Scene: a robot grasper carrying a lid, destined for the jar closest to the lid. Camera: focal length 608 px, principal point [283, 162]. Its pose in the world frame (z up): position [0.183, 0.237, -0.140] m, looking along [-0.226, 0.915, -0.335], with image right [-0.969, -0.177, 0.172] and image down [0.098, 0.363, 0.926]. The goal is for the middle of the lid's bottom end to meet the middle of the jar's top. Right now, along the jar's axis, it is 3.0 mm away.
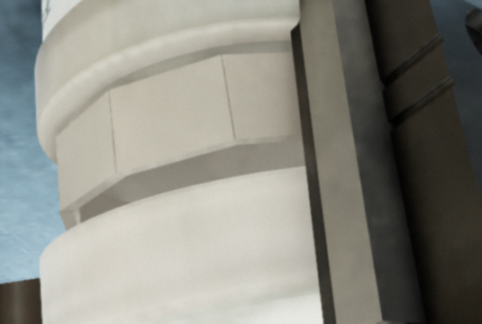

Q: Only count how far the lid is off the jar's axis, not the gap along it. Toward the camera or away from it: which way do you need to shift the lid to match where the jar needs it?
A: Toward

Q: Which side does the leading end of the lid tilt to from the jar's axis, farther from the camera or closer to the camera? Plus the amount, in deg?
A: 1° closer

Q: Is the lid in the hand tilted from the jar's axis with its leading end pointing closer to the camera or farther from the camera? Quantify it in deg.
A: 1° closer

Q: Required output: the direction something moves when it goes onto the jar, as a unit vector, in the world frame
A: [0.00, 0.00, -1.00]

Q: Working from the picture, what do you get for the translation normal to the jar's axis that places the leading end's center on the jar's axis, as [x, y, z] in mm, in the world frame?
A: [0.7, -2.4, 0.0]

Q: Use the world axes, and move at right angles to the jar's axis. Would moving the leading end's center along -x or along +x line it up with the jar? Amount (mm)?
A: 0.7 mm +x

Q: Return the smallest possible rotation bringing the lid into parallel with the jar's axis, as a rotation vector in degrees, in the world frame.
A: [1, 0, 0]

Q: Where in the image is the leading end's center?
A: [259, 236]

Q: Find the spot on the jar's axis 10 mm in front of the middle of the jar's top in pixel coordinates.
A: [266, 288]

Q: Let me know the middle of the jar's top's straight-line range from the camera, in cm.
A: 7.7 cm

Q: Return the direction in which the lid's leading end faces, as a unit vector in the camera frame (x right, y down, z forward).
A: [-0.18, -0.93, 0.32]

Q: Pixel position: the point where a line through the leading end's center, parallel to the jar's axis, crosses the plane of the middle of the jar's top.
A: [256, 213]
